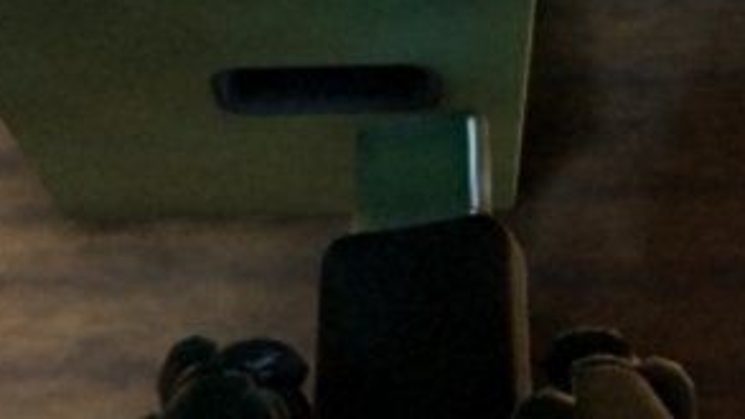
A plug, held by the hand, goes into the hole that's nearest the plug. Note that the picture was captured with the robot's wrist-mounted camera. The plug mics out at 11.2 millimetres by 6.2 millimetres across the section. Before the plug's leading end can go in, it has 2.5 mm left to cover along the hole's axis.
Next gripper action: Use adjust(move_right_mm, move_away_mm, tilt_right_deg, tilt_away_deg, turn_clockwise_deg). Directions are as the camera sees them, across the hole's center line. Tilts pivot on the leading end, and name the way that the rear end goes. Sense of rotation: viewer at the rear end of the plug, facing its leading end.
adjust(-5.7, 1.7, 0, 10, 17)
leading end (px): [421, 119]
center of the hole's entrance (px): [327, 90]
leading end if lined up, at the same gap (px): [326, 130]
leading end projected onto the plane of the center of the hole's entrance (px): [421, 79]
